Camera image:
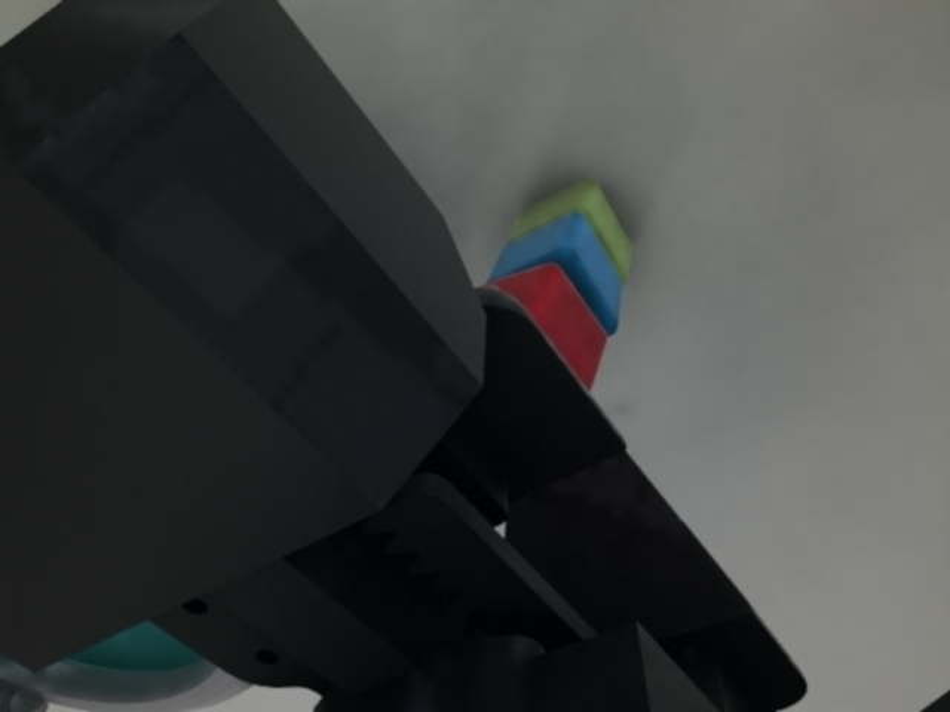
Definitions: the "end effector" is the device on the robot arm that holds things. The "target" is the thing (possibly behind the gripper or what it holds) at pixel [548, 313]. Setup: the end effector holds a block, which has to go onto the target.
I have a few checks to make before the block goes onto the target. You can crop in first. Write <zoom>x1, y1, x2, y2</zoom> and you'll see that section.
<zoom>380, 120, 690, 430</zoom>
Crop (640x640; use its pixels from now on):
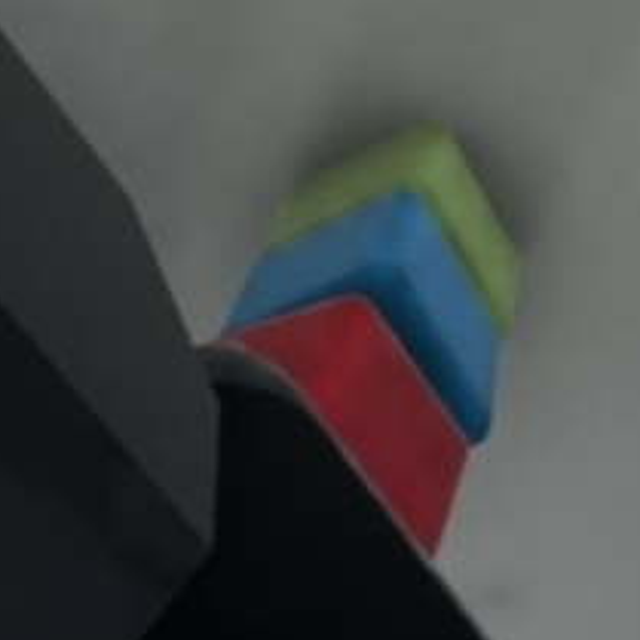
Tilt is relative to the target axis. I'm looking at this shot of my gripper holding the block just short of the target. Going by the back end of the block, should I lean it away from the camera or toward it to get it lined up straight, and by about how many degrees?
Toward the camera, 16°
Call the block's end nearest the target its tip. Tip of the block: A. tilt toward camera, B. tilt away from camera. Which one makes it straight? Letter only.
B
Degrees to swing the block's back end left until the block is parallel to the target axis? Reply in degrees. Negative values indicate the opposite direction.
-4
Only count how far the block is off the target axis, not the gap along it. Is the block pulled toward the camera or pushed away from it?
pulled
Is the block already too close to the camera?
Yes
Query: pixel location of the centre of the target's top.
(347, 398)
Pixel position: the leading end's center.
(327, 393)
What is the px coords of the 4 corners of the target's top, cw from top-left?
(206, 354), (387, 268), (490, 444), (312, 515)
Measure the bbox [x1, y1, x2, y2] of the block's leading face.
[179, 281, 479, 489]
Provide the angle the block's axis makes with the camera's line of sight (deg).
47°
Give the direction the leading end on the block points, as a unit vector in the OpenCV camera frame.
[0.34, -0.71, 0.62]
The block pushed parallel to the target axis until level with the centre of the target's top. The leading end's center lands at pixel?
(340, 354)
